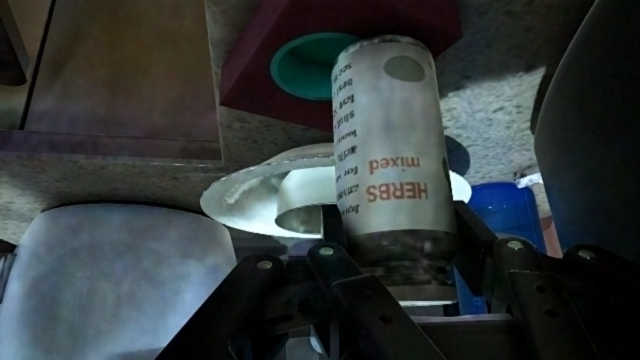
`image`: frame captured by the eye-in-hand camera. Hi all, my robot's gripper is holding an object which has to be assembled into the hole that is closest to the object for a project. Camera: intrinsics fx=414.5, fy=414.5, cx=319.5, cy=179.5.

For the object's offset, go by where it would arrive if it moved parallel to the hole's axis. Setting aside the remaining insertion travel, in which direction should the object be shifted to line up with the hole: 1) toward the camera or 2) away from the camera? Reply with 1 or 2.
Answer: 2

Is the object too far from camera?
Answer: No

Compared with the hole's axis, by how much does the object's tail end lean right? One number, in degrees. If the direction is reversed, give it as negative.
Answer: -0.3

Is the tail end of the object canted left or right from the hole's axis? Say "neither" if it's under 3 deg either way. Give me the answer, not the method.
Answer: neither

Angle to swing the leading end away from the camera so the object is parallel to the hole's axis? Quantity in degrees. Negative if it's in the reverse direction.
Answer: 0.7

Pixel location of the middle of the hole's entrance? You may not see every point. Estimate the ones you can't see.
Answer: [326, 70]

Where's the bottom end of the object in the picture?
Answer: [381, 64]

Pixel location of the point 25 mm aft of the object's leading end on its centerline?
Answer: [385, 112]

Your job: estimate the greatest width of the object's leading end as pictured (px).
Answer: 97

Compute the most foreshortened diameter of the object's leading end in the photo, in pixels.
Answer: 56

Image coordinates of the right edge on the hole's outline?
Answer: [376, 66]

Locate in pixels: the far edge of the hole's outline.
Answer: [331, 96]

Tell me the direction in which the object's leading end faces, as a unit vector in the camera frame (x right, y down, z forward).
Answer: [-0.02, -0.94, 0.34]

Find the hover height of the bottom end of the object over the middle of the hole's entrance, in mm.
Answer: 2.1

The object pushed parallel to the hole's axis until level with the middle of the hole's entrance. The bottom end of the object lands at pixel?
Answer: [380, 60]
